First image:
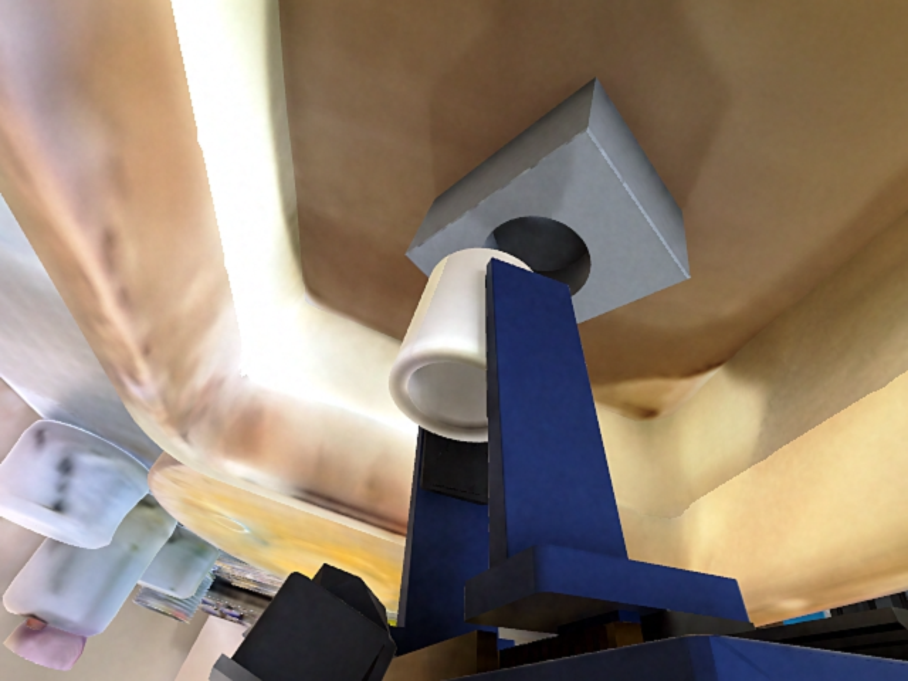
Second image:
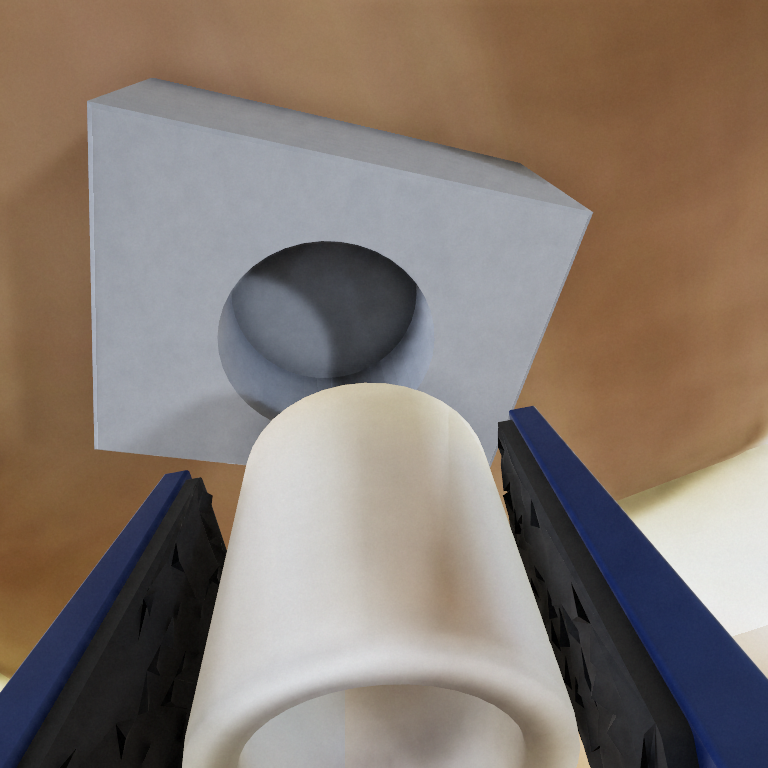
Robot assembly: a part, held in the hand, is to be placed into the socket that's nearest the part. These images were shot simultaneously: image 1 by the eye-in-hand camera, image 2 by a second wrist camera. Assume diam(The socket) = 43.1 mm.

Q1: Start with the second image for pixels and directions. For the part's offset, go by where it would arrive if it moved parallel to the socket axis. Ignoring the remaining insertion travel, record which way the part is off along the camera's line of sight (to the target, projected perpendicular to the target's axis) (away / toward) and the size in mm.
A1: Away, 13.8 mm
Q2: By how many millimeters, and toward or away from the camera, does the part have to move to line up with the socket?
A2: 13.8 mm toward the camera.
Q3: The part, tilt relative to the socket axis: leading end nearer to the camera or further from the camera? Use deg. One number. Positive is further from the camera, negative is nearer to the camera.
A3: +0.8
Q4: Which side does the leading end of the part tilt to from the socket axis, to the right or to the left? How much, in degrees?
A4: 2.6 deg right
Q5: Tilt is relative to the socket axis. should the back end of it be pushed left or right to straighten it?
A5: right
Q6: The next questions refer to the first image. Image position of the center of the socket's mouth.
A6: (534, 264)
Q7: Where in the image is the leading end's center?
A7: (485, 296)
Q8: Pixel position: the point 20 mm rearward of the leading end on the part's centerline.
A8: (475, 334)
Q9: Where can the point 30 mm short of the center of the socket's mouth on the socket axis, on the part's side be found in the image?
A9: (522, 315)
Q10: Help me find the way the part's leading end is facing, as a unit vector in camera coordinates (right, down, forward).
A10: [0.22, -0.70, 0.69]
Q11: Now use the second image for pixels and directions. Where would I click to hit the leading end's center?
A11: (367, 483)
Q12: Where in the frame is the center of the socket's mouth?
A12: (328, 346)
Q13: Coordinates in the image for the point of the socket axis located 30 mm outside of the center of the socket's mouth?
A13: (333, 435)
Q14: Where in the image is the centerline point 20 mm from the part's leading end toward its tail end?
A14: (372, 573)
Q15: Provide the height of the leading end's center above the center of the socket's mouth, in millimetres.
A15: 26.5
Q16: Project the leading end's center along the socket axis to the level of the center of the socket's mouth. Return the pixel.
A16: (357, 401)
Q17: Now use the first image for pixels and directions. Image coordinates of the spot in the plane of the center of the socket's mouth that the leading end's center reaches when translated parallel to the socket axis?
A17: (499, 252)
